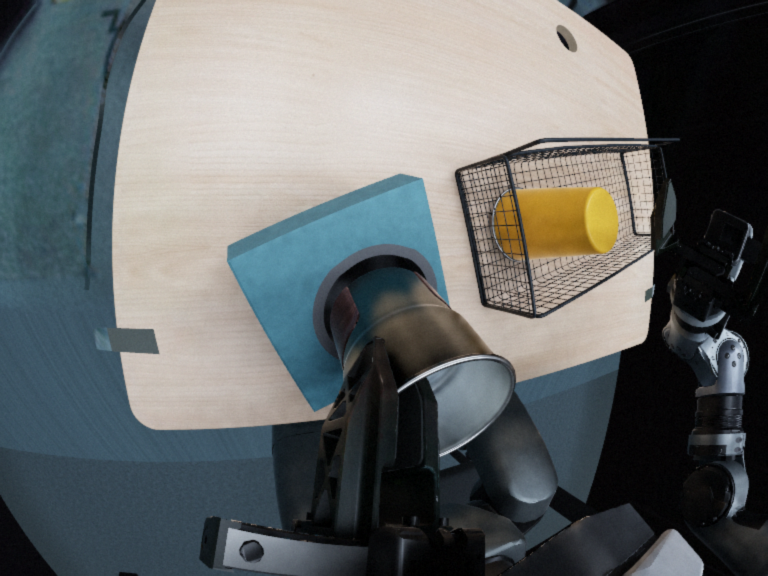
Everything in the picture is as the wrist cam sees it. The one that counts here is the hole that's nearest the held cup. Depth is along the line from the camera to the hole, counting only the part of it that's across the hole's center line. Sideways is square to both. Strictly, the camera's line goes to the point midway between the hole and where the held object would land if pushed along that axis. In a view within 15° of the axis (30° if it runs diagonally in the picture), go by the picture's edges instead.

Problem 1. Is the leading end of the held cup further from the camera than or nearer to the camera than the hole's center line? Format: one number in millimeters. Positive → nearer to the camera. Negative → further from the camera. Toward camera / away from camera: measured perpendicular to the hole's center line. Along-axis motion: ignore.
0.6

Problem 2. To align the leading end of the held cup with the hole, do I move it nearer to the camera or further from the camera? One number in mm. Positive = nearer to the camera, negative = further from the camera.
-0.6

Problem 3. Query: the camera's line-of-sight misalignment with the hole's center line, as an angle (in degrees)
36.3 degrees

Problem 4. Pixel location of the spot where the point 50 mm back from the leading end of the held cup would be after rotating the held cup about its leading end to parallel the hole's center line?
(422, 356)

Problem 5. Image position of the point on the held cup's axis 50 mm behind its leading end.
(413, 368)

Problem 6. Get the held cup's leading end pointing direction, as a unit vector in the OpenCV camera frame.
[-0.33, -0.52, 0.79]

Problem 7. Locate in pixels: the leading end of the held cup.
(382, 312)

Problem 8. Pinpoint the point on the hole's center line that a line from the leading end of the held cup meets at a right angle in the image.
(382, 312)

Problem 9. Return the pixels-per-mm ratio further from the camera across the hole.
1.3

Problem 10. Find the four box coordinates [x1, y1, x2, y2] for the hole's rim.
[323, 255, 428, 356]

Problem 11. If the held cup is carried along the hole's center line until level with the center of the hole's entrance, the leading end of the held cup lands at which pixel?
(378, 308)

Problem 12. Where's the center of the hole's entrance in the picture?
(379, 308)

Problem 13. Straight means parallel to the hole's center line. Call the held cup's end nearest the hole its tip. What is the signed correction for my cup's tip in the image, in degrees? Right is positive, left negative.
-8.8°

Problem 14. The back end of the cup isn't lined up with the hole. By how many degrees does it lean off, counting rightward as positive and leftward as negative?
-8.8°

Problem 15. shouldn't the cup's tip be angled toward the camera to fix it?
no

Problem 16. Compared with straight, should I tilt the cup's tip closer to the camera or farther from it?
Farther from the camera.

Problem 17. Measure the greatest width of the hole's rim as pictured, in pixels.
114 px

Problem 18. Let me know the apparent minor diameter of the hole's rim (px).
92 px
